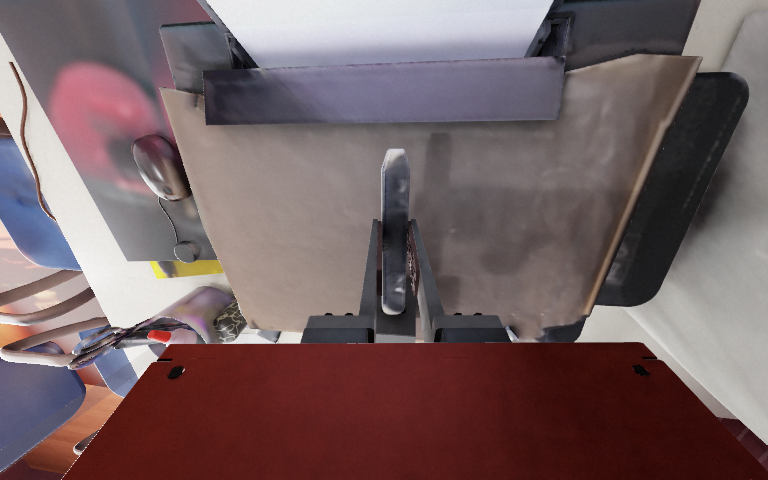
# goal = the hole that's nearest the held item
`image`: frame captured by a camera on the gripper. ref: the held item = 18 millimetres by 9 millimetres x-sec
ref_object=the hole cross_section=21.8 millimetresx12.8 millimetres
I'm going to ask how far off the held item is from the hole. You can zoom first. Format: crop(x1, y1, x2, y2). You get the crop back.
crop(340, 240, 460, 360)
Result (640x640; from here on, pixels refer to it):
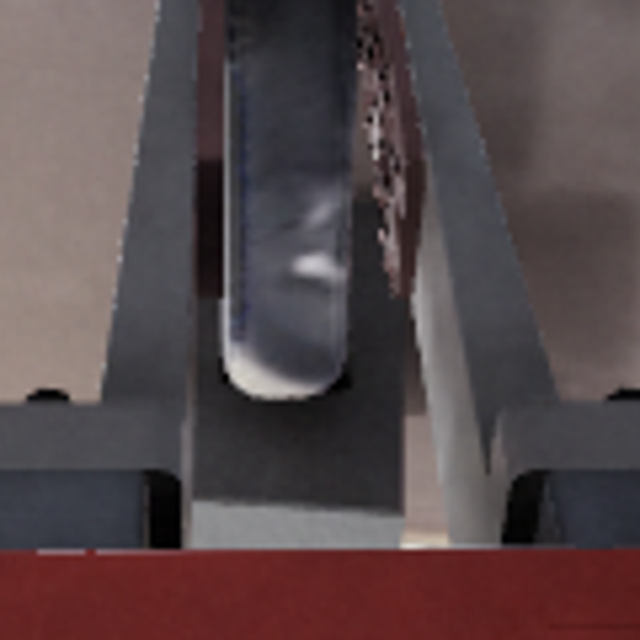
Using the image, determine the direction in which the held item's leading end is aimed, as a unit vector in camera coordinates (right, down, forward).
[0.00, 0.91, 0.41]
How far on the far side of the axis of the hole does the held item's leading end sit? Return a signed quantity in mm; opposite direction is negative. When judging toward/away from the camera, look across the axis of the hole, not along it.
-8.4
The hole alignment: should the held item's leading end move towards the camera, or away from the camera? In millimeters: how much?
8.4 mm away
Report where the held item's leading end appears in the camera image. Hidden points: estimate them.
(283, 383)
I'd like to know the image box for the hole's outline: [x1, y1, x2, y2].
[213, 333, 356, 391]
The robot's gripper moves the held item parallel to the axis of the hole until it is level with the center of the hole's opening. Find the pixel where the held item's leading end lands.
(283, 397)
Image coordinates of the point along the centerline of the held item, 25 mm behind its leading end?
(285, 243)
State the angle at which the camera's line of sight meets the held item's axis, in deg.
51
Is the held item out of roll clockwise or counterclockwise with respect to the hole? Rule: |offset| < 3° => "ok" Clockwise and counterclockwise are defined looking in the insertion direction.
counterclockwise
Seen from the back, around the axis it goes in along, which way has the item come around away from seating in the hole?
Counterclockwise
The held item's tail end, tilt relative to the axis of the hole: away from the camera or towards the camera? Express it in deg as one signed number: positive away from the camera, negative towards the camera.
0
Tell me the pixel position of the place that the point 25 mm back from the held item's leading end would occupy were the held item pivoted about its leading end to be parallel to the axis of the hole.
(282, 242)
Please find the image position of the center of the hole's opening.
(285, 362)
